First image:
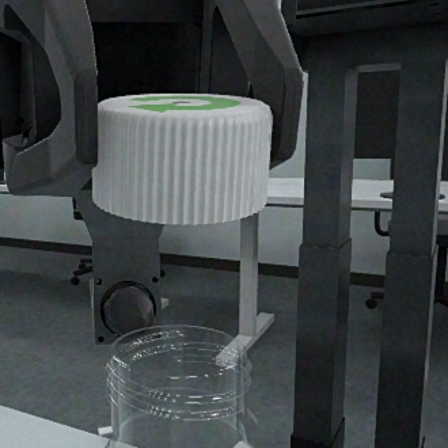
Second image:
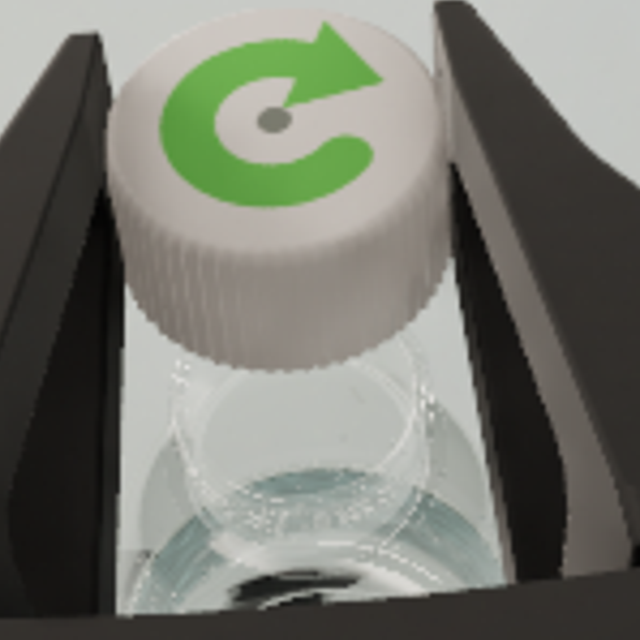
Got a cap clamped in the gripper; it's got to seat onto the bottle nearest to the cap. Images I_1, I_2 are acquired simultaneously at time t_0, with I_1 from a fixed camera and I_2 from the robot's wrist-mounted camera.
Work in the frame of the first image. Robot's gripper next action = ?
Swing the cap's back end 10° away from the viewer, pivoting on its bottom. Shift the cap 2.6 mm away from the viewer. Then push it straight on.
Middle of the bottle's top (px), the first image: [177, 347]
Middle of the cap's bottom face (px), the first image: [178, 196]
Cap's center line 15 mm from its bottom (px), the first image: [180, 113]
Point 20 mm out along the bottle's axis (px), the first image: [176, 249]
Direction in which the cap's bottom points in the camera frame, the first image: [0.01, 0.94, 0.34]
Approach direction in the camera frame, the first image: [0.03, 0.98, 0.18]
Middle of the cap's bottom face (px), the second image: [286, 238]
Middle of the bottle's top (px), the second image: [299, 391]
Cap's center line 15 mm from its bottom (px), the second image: [276, 134]
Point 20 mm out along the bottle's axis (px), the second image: [291, 311]
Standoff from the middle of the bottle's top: 30.5 mm
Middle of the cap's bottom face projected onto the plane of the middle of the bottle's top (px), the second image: [299, 369]
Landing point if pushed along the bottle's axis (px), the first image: [179, 352]
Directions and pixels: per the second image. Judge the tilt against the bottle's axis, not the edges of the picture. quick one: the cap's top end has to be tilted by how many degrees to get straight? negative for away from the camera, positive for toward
+10°
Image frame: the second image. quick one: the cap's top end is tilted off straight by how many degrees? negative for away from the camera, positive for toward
-10°
